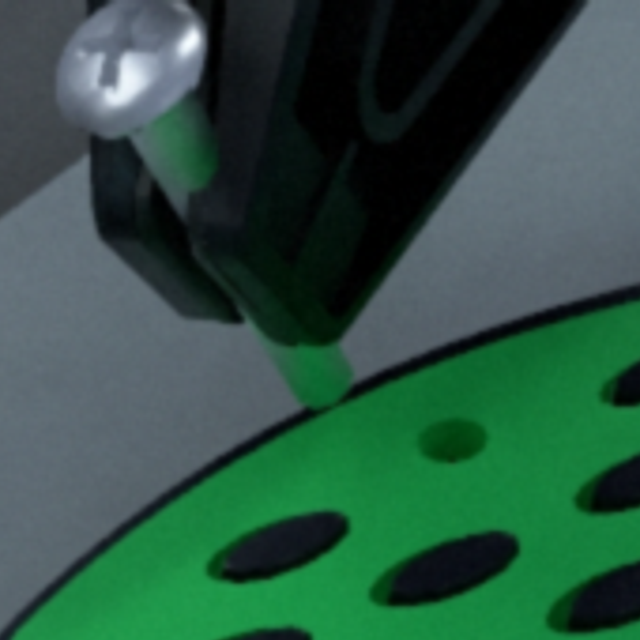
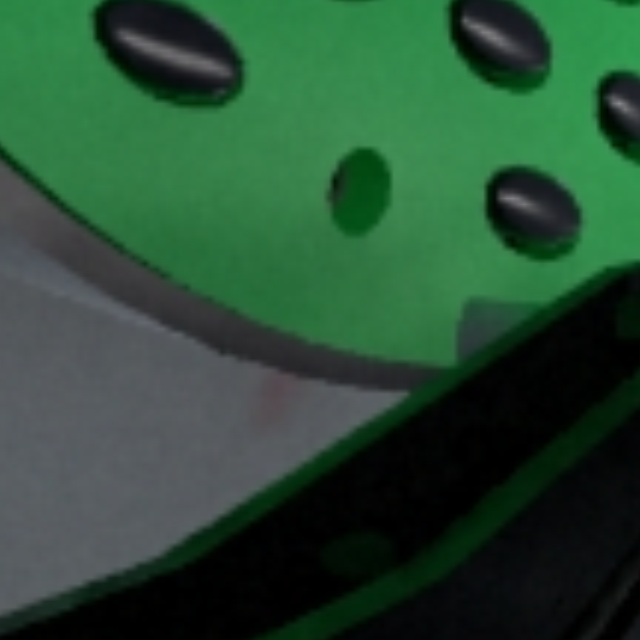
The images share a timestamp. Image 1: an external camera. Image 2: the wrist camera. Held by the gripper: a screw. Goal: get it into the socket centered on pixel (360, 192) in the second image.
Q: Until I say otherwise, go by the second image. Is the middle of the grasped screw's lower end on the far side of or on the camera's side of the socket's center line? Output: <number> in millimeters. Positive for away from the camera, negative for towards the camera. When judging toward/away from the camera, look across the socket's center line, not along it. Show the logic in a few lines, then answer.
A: The second image: leading end at (467, 335), socket at (360, 192)
The first image: leading end at (323, 381), socket at (451, 440)
Let g be the gap along the axis, d the offset away from the second image's camera, and s the offset downward in the second image
s ≈ 5.5 mm
In the second image it looks 6.6 mm out along the axis: 0.73 g + 0.69 d - 0.03 s = 6.6
In the first image it looks 4.3 mm out along the axis: 0.79 g - 0.34 d + 0.51 s = 4.3
Solving: g = 4.2 mm, d = 5.4 mm
Answer: 5.4
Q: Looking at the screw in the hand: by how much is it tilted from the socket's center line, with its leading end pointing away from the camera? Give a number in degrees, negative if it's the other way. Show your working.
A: If it were straight, the screw would be seen about 51° from end-on
It's seen about 74° from end-on
Its back end leans 74 - 51 = 23° away from the camera, so its leading end points towards the camera
Answer: -23
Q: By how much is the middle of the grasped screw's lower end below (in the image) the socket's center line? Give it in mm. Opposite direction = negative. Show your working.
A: Leading end at (467, 335), socket at (360, 192)
Gap along the axis ≈ 4.2 mm
Pushed straight in, it lands at (404, 318)
Its miss has a component of 111.3 px down in the image
Scale that way ≈ 20.42 px/mm
Offset = 111.3 / 20.42 = 5.5 mm
Answer: 5.5
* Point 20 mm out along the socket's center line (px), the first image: (436, 142)
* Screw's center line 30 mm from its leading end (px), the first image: (126, 57)
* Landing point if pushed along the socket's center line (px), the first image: (329, 436)
